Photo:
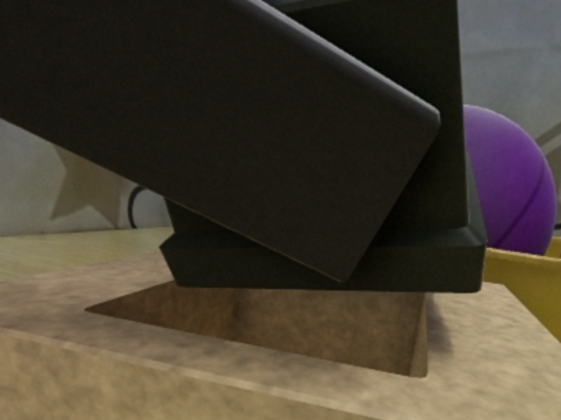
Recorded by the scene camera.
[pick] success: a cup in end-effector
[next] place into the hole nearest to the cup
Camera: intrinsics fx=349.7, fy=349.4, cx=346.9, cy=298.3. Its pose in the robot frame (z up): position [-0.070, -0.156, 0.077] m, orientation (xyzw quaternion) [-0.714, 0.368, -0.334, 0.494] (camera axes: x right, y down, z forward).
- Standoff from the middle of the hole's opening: 14.5 mm

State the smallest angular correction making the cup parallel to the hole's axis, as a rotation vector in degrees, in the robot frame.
[2, 23, 0]

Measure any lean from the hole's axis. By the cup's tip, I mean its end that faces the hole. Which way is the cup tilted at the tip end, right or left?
Right

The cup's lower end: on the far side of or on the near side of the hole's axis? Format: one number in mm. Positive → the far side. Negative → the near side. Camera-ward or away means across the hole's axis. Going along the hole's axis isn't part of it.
6.3

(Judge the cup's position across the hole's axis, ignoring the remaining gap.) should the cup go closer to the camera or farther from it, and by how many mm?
closer to the camera, 6.3 mm

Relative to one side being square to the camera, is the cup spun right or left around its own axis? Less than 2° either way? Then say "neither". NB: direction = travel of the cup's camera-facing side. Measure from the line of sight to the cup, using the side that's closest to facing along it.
Left
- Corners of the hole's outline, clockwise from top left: [77, 310], [236, 259], [425, 290], [428, 380]
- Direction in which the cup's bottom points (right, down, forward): [0.12, 0.81, 0.57]
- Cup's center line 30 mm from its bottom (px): [319, 56]

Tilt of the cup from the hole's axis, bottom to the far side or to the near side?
Far side

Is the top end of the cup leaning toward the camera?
Yes
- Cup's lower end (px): [343, 227]
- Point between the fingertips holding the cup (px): [410, 152]

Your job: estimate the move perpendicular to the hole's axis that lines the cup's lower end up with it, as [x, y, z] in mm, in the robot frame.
[-9.9, 3.4, 0.0]

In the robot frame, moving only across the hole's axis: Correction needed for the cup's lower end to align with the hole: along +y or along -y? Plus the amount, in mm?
+y, 3.4 mm
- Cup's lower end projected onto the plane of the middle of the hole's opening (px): [336, 292]
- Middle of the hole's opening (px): [296, 297]
